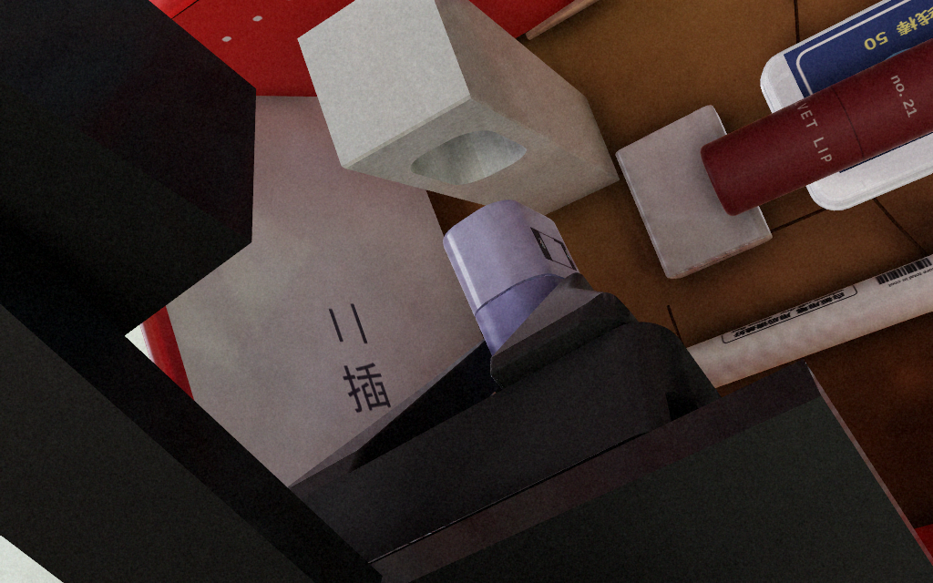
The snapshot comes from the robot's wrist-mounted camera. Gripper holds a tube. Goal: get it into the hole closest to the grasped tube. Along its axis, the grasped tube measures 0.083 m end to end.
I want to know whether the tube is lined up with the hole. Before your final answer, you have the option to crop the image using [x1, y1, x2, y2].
[360, 40, 610, 290]
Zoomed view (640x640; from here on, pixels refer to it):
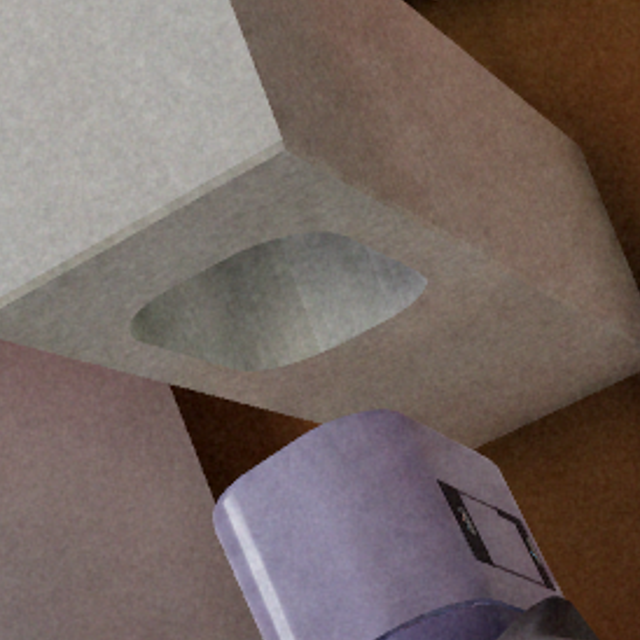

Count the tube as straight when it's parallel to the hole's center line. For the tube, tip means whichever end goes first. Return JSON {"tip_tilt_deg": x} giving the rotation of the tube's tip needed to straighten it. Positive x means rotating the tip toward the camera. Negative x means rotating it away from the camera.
{"tip_tilt_deg": 10}

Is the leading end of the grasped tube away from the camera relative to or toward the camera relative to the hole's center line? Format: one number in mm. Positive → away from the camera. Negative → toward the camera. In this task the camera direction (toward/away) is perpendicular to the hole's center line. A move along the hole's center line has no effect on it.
0.1

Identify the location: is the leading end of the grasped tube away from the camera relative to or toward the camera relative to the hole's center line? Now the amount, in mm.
away, 0.1 mm

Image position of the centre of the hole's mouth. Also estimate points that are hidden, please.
(285, 306)

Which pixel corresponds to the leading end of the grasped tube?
(358, 490)

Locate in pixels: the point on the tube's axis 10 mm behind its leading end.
(400, 578)

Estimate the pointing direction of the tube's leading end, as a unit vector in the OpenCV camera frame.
[-0.38, -0.86, 0.33]

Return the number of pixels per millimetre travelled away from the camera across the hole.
3.2

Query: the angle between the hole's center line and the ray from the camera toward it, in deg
72°

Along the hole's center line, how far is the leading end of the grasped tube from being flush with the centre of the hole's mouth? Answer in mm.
19.7 mm

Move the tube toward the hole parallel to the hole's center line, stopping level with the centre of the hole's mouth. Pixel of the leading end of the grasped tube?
(289, 305)

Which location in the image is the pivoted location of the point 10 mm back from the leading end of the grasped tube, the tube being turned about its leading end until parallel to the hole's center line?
(394, 586)
